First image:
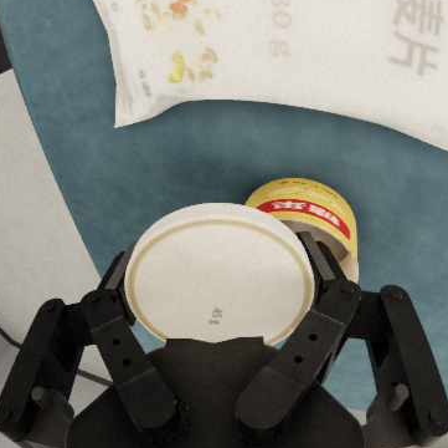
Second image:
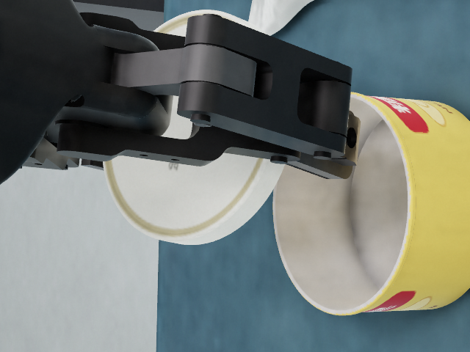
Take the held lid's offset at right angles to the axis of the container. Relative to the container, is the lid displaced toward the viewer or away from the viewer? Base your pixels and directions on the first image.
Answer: Toward the viewer
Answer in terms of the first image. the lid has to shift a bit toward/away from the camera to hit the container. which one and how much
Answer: away, 18.6 mm
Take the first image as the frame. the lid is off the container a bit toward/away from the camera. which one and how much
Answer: toward, 18.6 mm
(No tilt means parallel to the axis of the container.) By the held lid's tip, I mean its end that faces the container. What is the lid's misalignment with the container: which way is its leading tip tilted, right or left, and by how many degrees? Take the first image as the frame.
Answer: Left, 14 degrees
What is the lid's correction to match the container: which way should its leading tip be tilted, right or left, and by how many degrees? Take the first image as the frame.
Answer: Right, 14 degrees
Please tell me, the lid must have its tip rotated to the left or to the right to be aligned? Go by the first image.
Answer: To the right.
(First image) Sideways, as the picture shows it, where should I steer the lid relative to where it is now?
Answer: Further right
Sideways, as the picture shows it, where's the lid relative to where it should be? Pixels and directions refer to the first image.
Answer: Too far left
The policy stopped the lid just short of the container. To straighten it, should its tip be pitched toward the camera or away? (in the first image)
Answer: Its tip should be pitched toward the camera.
